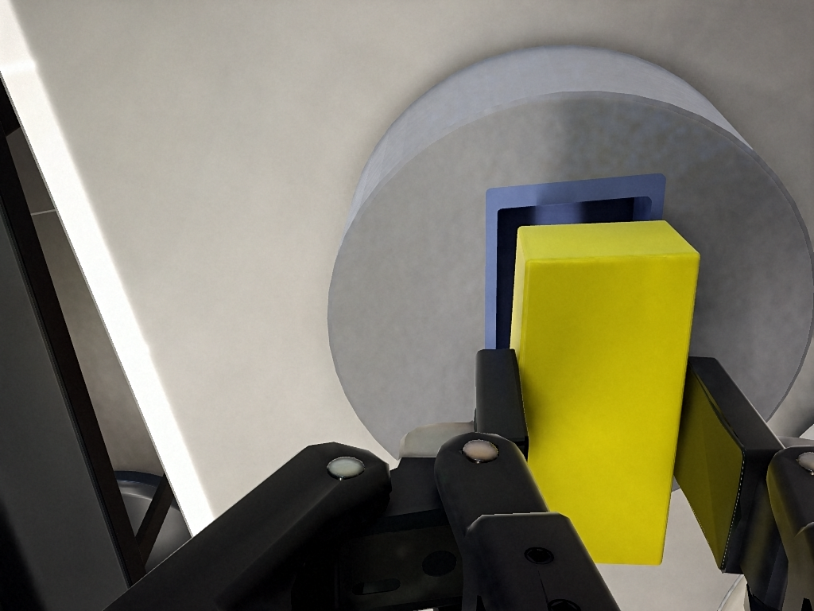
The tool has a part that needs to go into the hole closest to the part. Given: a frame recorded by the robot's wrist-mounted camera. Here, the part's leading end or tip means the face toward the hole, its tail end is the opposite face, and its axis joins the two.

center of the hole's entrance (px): (567, 331)
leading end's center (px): (579, 360)
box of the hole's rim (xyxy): [494, 198, 652, 447]
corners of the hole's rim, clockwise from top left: (497, 200), (652, 198), (628, 446), (494, 447)
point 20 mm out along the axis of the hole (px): (578, 381)
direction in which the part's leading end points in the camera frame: [0.05, -0.31, 0.95]
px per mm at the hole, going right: 4.6
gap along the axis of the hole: 12.7 mm
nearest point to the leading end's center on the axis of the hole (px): (574, 362)
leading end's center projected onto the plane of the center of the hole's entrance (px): (572, 330)

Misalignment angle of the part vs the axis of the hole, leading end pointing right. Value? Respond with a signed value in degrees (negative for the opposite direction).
-2

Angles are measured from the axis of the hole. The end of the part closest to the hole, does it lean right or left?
It leans left.

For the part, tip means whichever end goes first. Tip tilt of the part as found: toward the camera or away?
As found, the tip is tilted 10° away from the camera.

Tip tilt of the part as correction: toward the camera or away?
As correction, the tip should be tilted 10° toward the camera.

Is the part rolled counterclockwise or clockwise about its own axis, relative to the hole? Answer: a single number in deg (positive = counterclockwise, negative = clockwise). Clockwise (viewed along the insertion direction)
-3

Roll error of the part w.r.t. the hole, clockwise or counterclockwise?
clockwise
